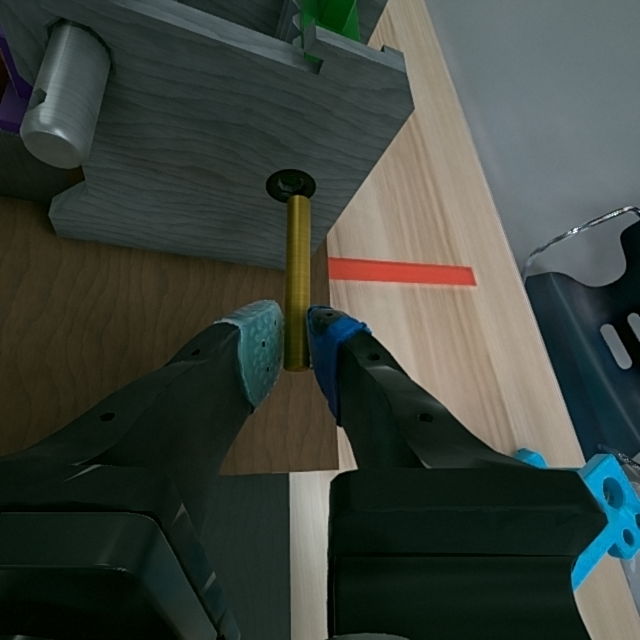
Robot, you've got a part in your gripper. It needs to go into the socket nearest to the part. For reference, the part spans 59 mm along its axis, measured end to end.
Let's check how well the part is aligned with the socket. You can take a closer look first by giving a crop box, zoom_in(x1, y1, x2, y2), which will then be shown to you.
zoom_in(210, 120, 370, 280)
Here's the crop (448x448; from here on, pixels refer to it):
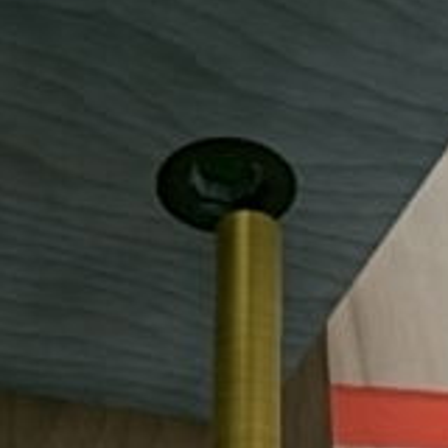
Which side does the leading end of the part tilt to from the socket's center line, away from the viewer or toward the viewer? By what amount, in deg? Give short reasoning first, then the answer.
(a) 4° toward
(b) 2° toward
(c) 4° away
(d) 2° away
If it were straight, the part would be seen about 51° from end-on
It's seen about 55° from end-on
Its tail end leans 55 - 51 = 4° away from the viewer, so its leading end points toward the viewer
Final answer: a
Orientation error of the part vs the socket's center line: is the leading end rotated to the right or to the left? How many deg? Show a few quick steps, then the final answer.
Leading end at [248, 227]
20 mm back along its center line: [246, 370]
If it were straight, that would be at [248, 366]
The difference has a component of 1.3 px to the left
At about 8.47 px/mm, that's 1.3 / 8.47 = 0.2 mm
Its tail end leans asin(0.2 / 20) = 1° that way, so its leading end points to the right
Final answer: right, 1°
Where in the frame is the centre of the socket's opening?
[227, 187]
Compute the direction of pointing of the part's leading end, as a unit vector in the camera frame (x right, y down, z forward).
[-0.01, -0.95, 0.31]
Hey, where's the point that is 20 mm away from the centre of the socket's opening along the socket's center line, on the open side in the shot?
[225, 321]
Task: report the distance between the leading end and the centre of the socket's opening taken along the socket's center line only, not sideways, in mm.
6.7 mm
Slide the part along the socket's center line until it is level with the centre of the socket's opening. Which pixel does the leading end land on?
[248, 184]
